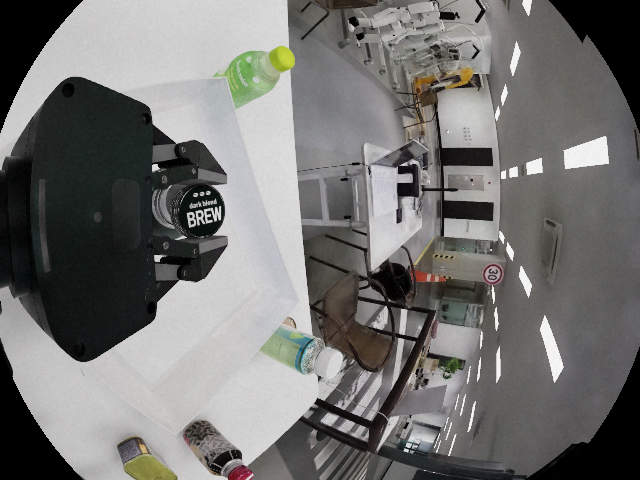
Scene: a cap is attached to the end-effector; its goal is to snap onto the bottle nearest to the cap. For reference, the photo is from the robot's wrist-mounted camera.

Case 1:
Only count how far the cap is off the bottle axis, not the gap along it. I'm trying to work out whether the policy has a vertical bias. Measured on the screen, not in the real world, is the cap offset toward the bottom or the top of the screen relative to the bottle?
Bottom
